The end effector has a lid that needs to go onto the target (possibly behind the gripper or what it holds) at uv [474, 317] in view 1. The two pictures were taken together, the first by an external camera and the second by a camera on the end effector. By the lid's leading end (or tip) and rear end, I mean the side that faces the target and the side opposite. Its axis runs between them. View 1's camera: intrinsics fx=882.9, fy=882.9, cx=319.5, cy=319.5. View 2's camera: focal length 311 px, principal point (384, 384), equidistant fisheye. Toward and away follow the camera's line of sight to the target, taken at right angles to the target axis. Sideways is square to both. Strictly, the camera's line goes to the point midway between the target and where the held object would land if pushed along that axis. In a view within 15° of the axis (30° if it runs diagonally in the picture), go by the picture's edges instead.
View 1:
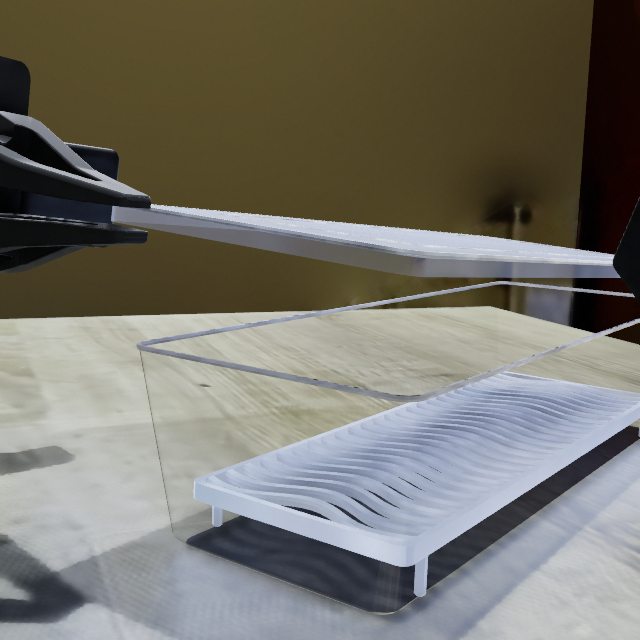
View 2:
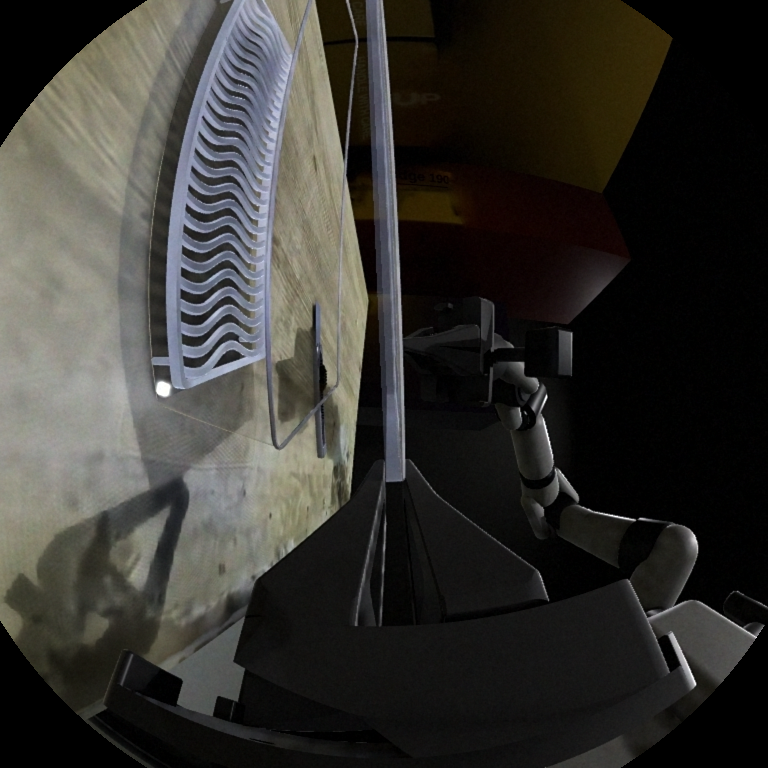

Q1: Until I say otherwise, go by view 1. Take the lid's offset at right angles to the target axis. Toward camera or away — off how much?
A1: 0.9 mm away from the camera.
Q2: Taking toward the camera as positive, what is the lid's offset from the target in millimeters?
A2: -0.9 mm
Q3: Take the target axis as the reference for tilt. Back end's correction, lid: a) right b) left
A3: b
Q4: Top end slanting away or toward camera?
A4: away
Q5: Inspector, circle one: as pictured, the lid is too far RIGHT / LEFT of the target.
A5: Left
